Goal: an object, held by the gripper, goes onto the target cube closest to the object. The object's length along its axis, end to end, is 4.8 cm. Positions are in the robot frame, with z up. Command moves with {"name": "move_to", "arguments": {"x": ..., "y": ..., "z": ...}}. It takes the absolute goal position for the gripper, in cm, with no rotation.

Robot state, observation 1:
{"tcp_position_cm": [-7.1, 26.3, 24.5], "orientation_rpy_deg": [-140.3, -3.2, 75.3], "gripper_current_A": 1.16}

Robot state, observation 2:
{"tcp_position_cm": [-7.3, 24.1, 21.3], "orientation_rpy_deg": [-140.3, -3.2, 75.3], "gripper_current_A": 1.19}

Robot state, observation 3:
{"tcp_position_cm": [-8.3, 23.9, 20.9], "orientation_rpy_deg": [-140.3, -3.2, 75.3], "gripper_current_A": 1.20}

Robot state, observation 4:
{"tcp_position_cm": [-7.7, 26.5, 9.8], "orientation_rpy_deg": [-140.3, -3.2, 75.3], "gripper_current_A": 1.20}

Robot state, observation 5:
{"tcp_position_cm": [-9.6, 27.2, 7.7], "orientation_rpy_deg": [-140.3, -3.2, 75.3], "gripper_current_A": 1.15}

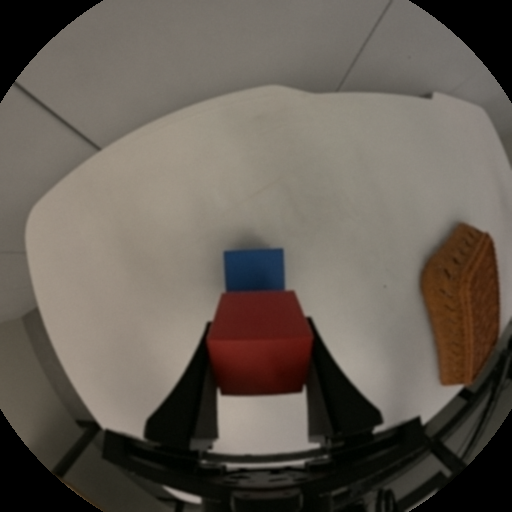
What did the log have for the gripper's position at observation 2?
[-7.3, 24.1, 21.3]
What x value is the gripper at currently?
-9.6
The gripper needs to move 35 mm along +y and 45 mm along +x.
{"name": "move_to", "arguments": {"x": -5.1, "y": 30.7, "z": 7.7}}
